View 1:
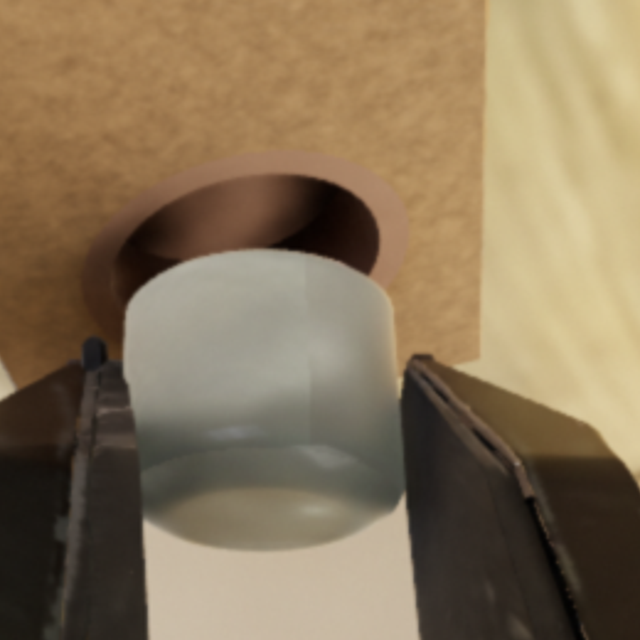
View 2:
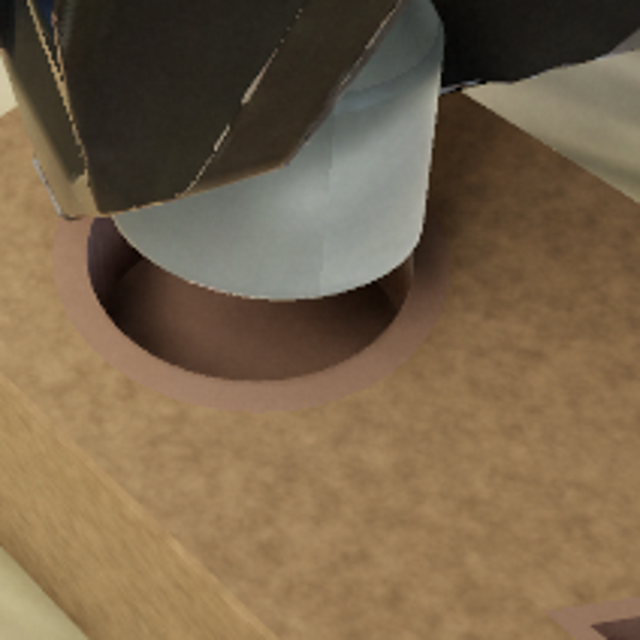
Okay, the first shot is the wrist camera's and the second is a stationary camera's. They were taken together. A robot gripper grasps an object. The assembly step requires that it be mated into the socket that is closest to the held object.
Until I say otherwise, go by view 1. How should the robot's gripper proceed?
Tilt the object's rear end 11 degrees right and 6 degrees towards the camera, pivoting on its leading end. Shift the object 1.8 mm away from the camera. Then slide it straight in.
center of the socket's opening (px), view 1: [245, 268]
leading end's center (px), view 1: [257, 315]
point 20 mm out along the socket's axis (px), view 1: [293, 466]
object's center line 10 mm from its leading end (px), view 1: [259, 426]
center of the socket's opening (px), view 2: [246, 251]
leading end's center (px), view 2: [262, 206]
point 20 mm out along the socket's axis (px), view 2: [240, 57]
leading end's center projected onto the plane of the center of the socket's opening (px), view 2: [263, 265]
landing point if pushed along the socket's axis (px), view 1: [242, 255]
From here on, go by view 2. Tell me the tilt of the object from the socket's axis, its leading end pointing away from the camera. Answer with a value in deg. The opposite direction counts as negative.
-12
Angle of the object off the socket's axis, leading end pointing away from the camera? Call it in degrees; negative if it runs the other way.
-12
